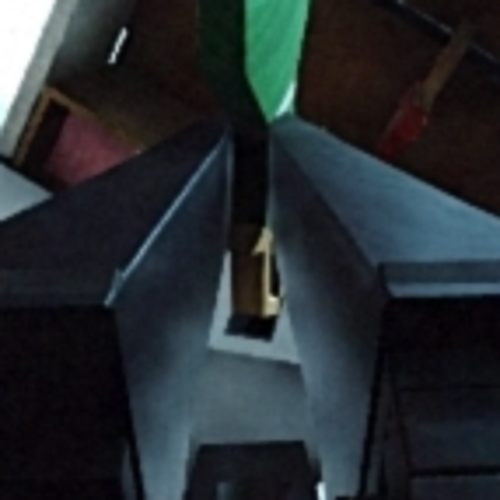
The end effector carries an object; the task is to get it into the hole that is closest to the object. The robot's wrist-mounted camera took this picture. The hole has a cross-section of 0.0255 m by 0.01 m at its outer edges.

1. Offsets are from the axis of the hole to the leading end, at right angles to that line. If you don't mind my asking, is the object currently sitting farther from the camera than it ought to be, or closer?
closer
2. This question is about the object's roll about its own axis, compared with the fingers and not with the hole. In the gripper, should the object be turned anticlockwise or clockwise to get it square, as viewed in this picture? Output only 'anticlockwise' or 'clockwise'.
anticlockwise
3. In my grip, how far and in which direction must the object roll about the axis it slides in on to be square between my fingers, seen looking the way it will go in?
17.1° counterclockwise
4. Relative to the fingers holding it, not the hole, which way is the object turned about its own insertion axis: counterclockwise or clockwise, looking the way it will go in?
Clockwise
